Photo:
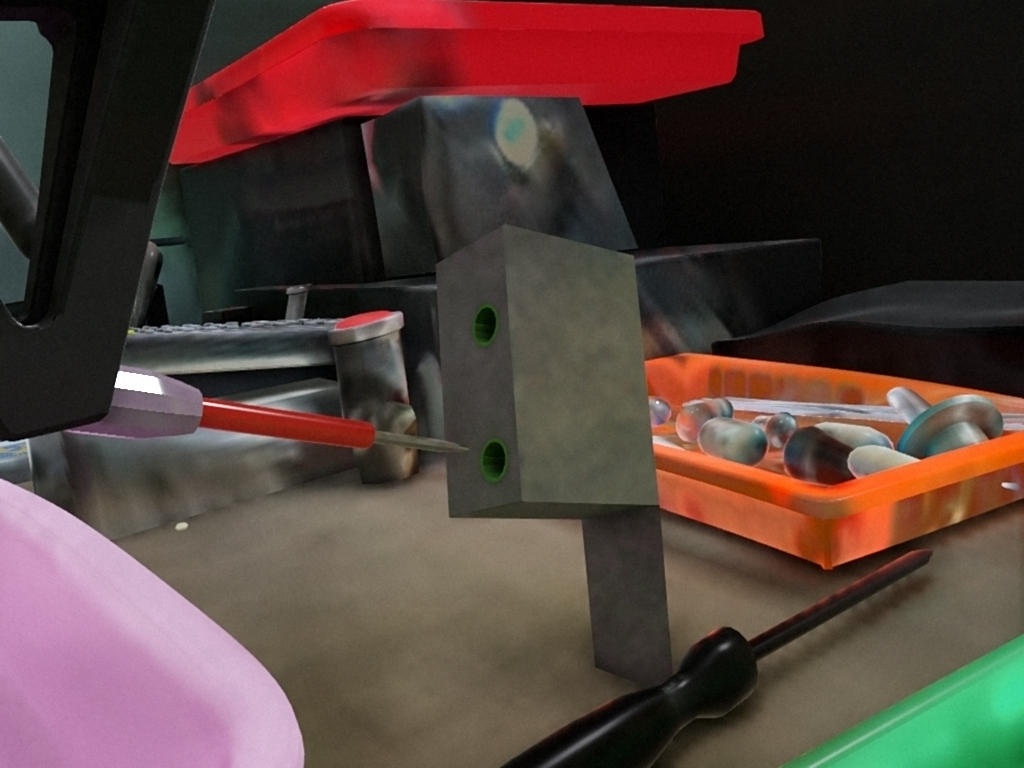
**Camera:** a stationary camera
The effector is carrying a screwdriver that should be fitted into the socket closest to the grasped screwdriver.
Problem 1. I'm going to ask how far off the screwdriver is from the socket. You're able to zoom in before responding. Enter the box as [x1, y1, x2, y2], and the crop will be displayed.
[290, 310, 520, 540]
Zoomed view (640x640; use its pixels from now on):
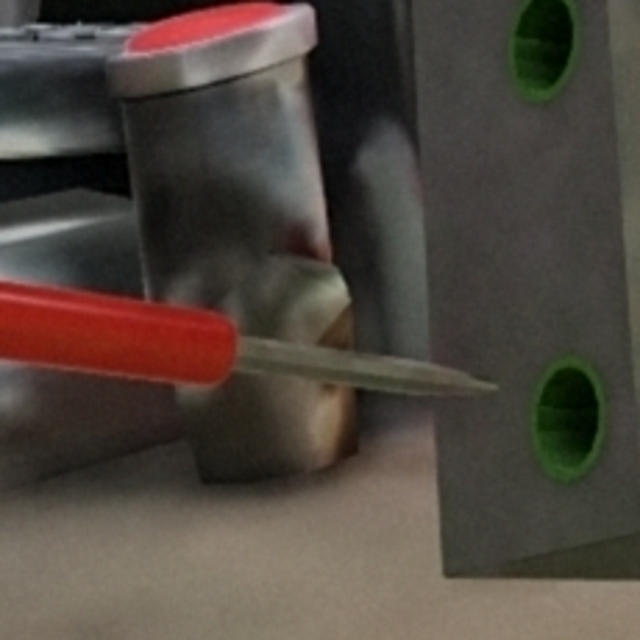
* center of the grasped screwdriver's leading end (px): (493, 388)
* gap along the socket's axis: 6.1 mm
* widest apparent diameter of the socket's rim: 105 px
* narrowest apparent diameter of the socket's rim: 61 px
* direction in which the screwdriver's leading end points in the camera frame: [0.77, 0.15, 0.62]
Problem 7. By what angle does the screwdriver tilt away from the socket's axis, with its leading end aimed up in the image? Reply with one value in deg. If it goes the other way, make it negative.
-3
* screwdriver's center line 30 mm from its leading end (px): (107, 335)
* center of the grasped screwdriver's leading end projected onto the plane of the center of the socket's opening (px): (563, 393)
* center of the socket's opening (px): (567, 418)
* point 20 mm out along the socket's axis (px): (323, 404)
